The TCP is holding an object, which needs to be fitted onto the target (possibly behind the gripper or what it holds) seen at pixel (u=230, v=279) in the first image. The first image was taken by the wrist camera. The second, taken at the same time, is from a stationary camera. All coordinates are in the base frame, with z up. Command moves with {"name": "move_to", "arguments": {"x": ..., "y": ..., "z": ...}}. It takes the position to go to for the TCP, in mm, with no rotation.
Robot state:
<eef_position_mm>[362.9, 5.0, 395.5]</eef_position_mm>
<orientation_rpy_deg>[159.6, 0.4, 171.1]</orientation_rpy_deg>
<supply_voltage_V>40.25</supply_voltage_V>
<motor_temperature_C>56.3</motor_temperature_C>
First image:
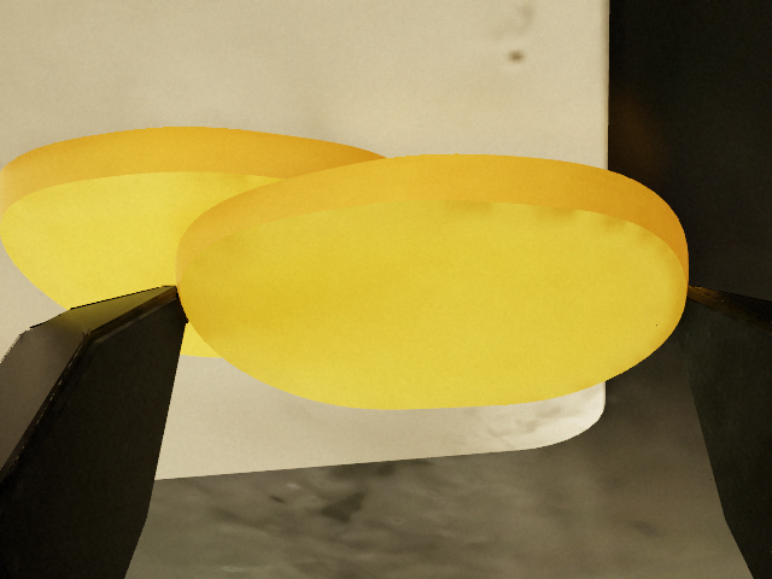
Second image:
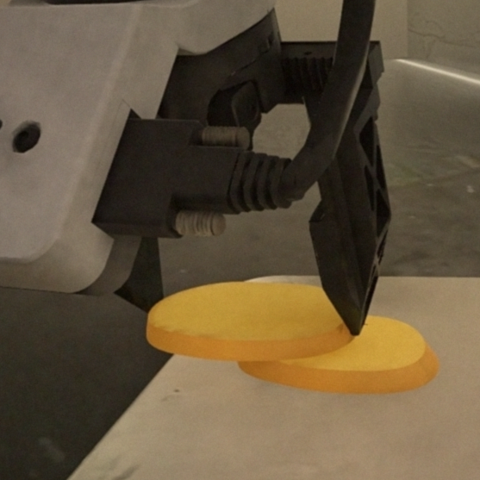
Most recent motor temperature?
56.3 C
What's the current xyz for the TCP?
[362.9, 5.0, 395.5]
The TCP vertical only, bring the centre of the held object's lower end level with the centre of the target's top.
{"name": "move_to", "arguments": {"x": 362.9, "y": 5.0, "z": 394.4}}
